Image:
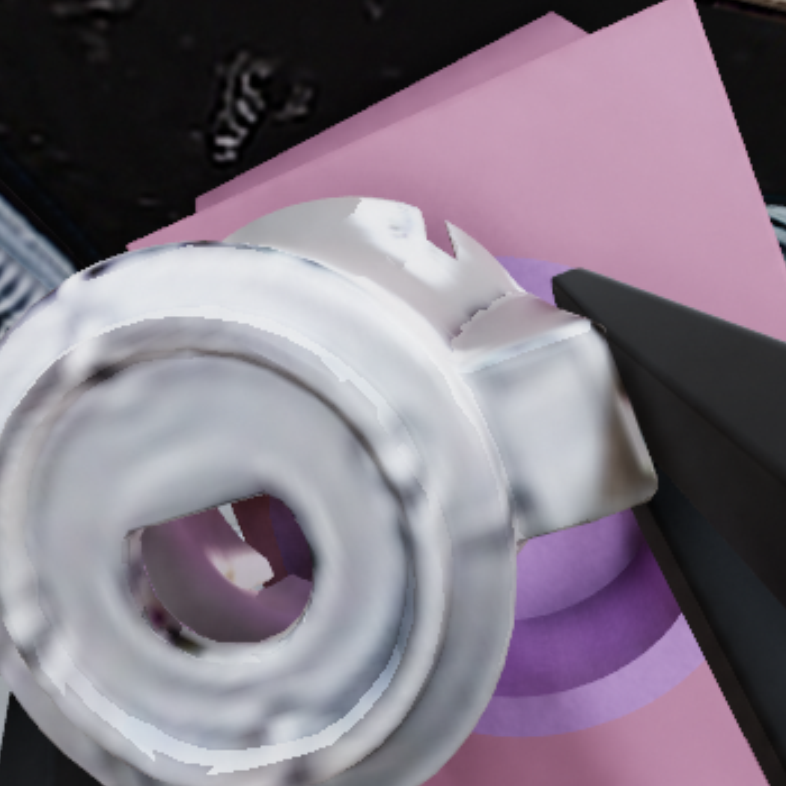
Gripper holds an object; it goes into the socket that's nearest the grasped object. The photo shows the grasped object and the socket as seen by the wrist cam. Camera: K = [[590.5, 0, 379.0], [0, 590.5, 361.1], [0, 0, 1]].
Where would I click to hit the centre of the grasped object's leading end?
(355, 406)
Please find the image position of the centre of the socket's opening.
(496, 506)
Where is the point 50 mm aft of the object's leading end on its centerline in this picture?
(225, 529)
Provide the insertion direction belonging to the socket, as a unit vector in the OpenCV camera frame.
[0.16, -0.11, 0.98]
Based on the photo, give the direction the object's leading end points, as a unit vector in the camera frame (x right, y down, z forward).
[0.16, -0.12, 0.98]
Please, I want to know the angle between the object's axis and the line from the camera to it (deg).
16.0°
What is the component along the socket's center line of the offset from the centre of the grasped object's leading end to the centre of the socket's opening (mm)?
8.2 mm
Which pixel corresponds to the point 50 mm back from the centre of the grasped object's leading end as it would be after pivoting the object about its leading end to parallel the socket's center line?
(228, 523)
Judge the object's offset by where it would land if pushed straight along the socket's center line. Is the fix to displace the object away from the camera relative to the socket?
Yes
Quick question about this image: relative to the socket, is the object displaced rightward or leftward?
It's displaced leftward.
